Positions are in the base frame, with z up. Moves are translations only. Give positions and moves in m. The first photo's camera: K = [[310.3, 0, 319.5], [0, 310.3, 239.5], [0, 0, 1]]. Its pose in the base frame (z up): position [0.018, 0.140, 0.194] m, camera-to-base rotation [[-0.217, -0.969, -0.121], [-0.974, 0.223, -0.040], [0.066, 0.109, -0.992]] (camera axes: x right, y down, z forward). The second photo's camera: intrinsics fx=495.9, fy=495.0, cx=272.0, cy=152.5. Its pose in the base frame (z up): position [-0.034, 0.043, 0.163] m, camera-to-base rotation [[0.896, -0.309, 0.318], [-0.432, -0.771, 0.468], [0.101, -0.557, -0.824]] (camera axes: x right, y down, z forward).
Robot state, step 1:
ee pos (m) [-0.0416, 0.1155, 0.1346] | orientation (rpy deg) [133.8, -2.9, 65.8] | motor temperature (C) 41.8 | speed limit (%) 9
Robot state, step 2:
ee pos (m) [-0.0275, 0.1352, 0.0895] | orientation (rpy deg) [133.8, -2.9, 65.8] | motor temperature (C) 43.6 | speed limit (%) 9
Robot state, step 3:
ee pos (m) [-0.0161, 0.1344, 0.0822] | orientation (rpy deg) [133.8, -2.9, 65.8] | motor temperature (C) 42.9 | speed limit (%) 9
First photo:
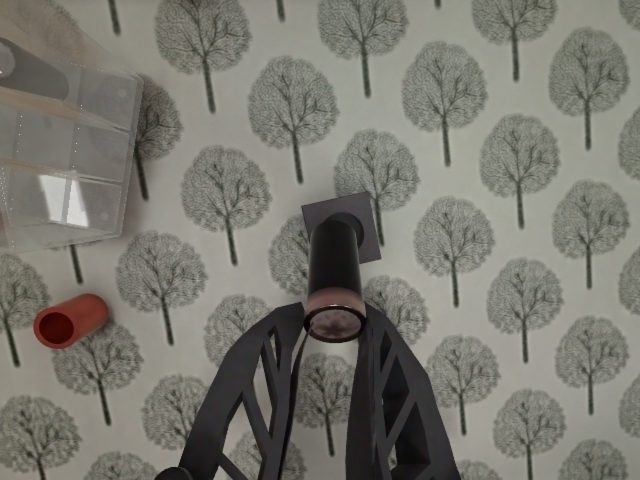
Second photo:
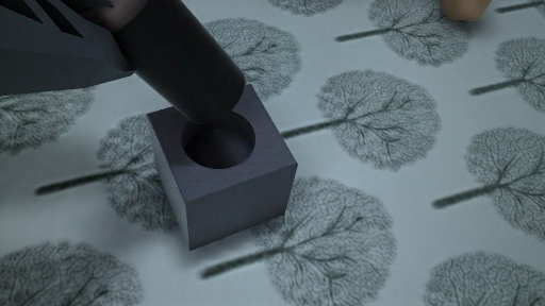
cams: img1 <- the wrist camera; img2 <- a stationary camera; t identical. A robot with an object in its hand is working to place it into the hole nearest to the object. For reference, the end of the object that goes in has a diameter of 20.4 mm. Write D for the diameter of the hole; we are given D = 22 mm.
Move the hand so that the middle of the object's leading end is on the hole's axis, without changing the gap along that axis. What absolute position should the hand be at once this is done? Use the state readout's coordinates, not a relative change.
[-0.0169, 0.1286, 0.0822]
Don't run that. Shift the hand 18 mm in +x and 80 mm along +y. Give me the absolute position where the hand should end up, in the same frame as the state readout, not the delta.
[0.0019, 0.2144, 0.0822]
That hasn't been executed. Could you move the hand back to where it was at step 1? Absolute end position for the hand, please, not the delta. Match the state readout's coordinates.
[-0.0416, 0.1155, 0.1346]
